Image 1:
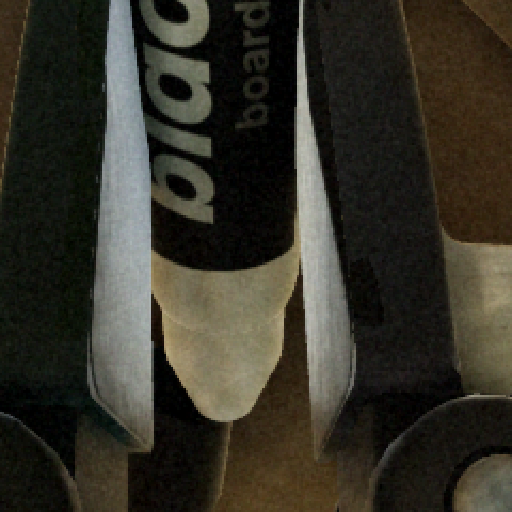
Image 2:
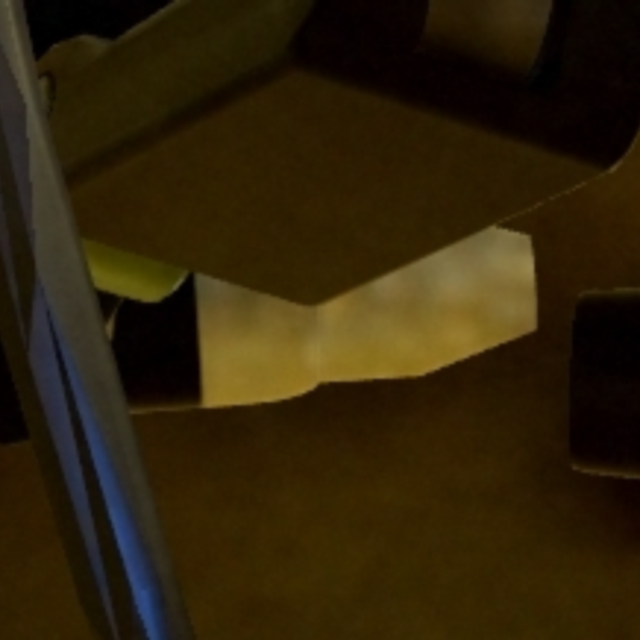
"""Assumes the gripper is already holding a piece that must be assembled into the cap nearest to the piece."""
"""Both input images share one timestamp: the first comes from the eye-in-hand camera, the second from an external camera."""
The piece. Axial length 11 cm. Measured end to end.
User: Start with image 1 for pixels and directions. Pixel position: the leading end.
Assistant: (224, 398)
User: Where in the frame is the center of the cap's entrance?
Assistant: (182, 381)
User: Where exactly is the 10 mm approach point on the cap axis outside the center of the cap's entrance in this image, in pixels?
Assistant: (192, 329)
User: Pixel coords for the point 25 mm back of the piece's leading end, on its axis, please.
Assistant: (222, 247)
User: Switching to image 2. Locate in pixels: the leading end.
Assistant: (532, 282)
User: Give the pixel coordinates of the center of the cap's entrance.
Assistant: (579, 380)
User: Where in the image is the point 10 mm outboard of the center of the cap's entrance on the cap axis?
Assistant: (462, 376)
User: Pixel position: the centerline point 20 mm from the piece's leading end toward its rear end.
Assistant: (296, 298)
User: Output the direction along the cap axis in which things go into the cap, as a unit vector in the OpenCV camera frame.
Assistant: [1.00, 0.04, -0.05]
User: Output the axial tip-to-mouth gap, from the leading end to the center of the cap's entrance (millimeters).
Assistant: 4.3
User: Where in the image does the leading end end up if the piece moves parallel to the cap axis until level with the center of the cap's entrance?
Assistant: (582, 284)
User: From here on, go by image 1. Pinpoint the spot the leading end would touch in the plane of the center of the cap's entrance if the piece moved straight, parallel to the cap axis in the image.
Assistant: (219, 419)
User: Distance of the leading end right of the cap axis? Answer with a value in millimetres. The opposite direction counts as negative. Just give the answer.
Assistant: 6.0
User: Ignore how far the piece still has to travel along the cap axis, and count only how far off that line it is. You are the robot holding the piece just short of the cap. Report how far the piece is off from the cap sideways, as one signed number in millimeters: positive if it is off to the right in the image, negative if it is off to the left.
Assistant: +6.0 mm
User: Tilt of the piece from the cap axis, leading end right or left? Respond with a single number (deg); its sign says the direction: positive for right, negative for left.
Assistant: 10
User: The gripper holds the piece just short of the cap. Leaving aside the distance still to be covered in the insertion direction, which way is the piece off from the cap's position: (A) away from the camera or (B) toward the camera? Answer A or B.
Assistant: B
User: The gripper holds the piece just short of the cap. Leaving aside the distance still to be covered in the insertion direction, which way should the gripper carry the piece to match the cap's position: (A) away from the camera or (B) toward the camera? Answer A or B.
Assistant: A
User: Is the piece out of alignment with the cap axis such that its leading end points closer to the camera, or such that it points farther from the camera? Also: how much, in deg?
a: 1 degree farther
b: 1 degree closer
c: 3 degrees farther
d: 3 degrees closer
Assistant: c
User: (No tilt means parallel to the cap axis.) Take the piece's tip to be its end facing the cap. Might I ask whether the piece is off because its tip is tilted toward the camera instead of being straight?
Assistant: No
